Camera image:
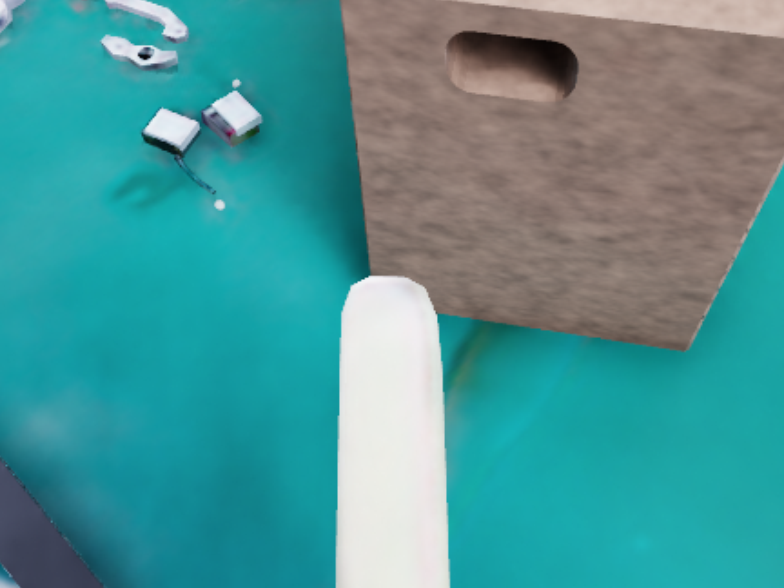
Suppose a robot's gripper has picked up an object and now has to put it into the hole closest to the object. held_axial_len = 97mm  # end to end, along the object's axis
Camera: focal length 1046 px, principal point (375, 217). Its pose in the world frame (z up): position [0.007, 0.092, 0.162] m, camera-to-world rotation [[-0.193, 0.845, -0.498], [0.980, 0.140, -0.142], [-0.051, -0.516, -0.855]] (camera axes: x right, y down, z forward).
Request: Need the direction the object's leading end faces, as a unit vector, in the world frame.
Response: [-0.97, -0.18, 0.19]
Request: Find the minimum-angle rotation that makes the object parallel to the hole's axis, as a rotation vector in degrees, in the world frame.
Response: [0, -11, -10]
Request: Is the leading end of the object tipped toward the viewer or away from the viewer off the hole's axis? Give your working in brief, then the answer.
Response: If it were straight, the object would be seen about 63° from end-on
It's seen about 74° from end-on
Its tail end leans 74 - 63 = 11° away from the viewer, so its leading end points toward the viewer
Answer: toward
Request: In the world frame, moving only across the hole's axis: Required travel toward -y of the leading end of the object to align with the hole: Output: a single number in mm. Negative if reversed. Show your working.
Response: Move to the right ≈ 8.8 mm, along [0.00, 1.00, -0.09]
Move away from the viewer ≈ -2.8 mm, along [0.00, -0.09, -1.00]
y: 8.8 × 1.0 + -2.8 × -0.09 = 9.1 mm
Answer: -9.1
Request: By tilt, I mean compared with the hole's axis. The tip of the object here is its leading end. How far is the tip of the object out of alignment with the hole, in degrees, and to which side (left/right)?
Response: 11 degrees, left
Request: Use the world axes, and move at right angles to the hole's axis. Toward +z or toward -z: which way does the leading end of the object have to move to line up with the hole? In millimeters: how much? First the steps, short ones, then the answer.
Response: Move to the right ≈ 8.8 mm, along [0.00, 1.00, -0.09]
Move away from the viewer ≈ -2.8 mm, along [0.00, -0.09, -1.00]
z: 8.8 × -0.09 + -2.8 × -1.0 = 2.0 mm
Answer: 2.0 mm +z
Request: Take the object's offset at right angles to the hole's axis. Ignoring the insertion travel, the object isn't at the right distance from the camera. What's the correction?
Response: Bring it closer to the camera.
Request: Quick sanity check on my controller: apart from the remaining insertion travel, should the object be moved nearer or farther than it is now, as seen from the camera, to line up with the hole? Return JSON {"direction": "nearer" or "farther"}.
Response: {"direction": "nearer"}
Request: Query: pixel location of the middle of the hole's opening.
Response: (510, 67)
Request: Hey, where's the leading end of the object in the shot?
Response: (388, 279)
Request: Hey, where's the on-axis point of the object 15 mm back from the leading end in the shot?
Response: (388, 424)
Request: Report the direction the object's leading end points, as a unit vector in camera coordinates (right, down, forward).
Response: [0.00, -0.94, 0.34]
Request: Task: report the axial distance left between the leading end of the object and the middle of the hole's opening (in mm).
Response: 28.3
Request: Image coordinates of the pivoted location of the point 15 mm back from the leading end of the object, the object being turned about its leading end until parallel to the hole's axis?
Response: (359, 415)
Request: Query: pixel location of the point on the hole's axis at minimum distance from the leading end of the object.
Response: (474, 284)
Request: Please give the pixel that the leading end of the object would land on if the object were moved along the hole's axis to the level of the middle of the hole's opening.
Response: (433, 69)
